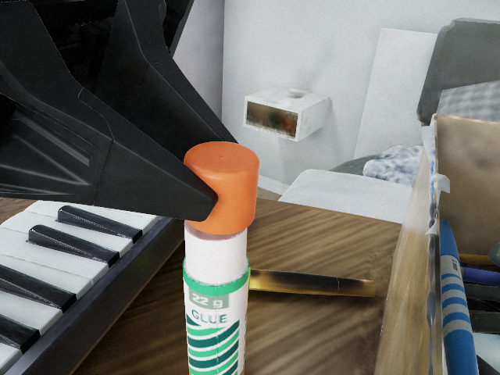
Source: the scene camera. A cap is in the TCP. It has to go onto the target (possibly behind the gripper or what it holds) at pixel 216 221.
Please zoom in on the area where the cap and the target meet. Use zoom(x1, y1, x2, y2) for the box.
zoom(160, 140, 290, 270)
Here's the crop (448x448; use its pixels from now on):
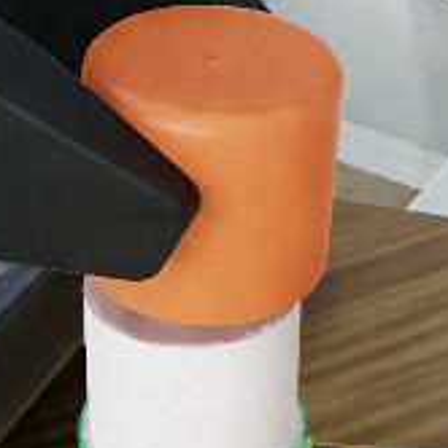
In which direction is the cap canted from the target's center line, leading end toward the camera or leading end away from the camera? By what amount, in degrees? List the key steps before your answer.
If it were straight, the cap would be seen about 57° from end-on
It's seen about 54° from end-on
Its upper end leans 57 - 54 = 3° toward the camera, so its leading end points away from the camera
So: Away, 3°
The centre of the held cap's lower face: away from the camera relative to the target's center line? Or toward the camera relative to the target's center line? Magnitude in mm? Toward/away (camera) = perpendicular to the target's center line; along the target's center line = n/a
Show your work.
Leading end at (205, 250), target at (192, 281)
Gap along the axis ≈ 2.6 mm
Pushed straight on, it lands at (205, 270)
Its miss has a component of 11.0 px away from the camera
Scale that way ≈ 5.31 px/mm
Offset = 11.0 / 5.31 = 2.1 mm
So: Away, 2.1 mm
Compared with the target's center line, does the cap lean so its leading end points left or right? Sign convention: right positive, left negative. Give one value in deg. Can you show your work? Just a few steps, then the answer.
Leading end at (205, 250)
20 mm back along its center line: (213, 85)
If it were straight, that would be at (205, 81)
The difference has a component of 8.4 px right
At about 10.21 px/mm, that's 8.4 / 10.21 = 0.8 mm
Its upper end leans asin(0.8 / 20) = 2° that way, so its leading end points left
So: -2
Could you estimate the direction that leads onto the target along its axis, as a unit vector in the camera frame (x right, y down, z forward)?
[-0.04, 0.87, 0.49]
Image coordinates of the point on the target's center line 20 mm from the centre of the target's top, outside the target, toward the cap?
(191, 114)
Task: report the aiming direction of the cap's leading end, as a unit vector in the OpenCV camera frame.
[-0.08, 0.85, 0.52]
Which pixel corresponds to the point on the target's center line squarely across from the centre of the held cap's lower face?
(192, 261)
